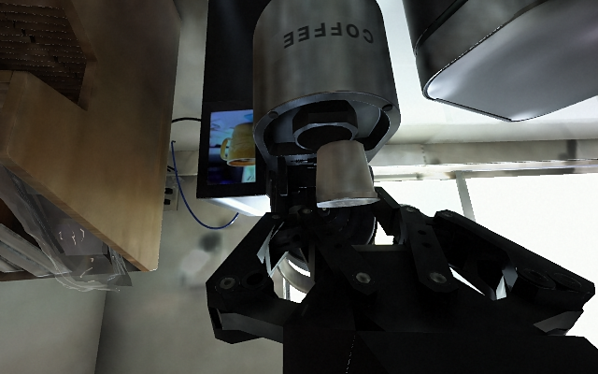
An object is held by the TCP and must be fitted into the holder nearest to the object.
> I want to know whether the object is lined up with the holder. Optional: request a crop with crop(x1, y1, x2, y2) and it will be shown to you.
crop(250, 80, 410, 240)
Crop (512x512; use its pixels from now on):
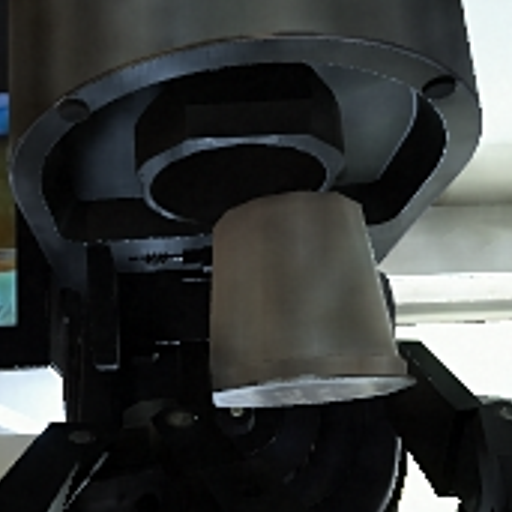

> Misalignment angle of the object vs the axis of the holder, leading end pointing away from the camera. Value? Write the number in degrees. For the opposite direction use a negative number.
-2.0

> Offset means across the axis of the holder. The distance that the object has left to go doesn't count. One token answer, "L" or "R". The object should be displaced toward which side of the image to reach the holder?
L

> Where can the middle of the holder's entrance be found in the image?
(236, 186)

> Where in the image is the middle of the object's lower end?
(286, 219)

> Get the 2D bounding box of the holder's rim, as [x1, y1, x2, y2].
[150, 141, 324, 220]

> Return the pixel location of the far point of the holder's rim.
(242, 220)

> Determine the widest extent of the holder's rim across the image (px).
176

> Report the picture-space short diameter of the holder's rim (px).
78

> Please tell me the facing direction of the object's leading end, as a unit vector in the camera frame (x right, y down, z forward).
[-0.06, -0.98, 0.20]

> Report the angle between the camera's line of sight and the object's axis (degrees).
69.4

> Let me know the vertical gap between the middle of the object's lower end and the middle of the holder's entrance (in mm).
12.7

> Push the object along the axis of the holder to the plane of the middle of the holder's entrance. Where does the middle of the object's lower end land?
(281, 173)

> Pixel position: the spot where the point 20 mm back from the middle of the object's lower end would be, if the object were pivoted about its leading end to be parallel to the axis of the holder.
(294, 295)
